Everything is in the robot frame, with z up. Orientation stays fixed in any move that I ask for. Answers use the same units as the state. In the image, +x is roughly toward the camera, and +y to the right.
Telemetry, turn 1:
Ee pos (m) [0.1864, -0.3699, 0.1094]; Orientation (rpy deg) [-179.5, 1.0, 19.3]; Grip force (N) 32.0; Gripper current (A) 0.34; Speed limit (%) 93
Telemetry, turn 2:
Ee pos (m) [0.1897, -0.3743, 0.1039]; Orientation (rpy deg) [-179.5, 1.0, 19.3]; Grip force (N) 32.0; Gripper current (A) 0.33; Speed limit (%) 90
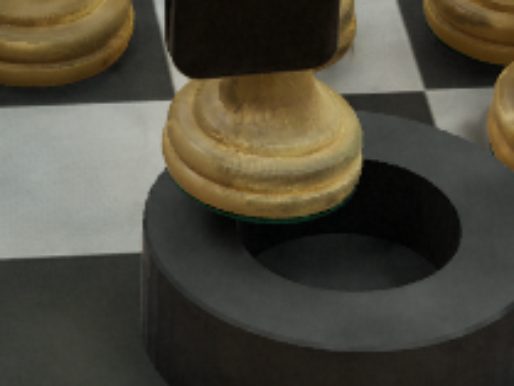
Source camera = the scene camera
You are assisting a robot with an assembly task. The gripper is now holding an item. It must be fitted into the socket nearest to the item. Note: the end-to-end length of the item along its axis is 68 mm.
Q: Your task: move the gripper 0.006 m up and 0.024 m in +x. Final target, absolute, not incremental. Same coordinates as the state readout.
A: [0.2137, -0.3743, 0.1099]
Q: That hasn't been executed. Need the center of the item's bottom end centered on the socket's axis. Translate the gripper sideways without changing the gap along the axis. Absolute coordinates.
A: [0.1904, -0.3613, 0.1039]
